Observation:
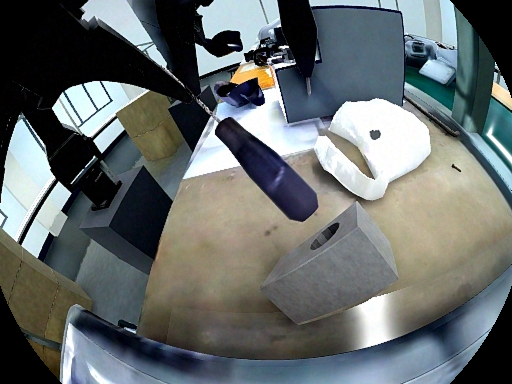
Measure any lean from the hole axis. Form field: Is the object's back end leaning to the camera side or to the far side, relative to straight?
The back end leans 1.8° to the far side.

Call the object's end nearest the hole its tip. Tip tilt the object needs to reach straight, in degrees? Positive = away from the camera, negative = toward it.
+1.8°

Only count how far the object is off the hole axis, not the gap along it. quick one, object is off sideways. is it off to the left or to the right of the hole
to the right

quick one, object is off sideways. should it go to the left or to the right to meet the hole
to the left
